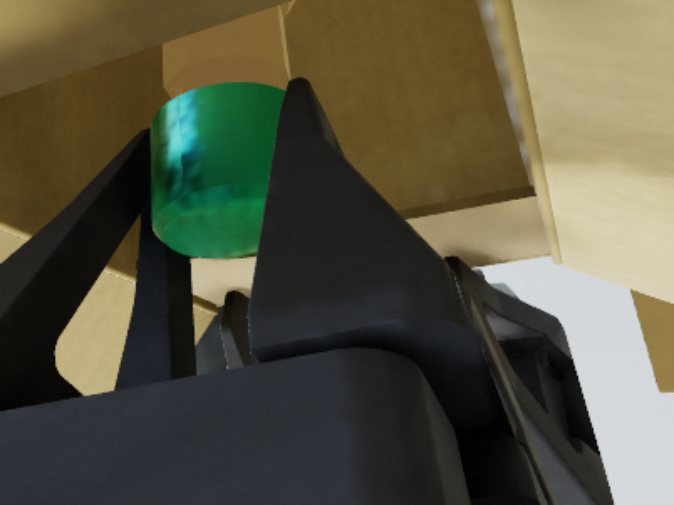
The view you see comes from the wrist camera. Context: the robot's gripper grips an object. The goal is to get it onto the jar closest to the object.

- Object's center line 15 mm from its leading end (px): (235, 192)
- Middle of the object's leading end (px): (228, 126)
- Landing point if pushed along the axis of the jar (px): (225, 94)
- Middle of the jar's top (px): (228, 88)
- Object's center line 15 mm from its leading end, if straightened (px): (233, 195)
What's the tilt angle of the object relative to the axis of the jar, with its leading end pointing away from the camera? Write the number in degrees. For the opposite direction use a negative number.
5.3
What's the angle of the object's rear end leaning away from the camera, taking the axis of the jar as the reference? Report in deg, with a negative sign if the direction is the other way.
-5.3
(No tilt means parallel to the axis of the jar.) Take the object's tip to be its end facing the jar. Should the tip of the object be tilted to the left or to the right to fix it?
The tip should be tilted to the right.
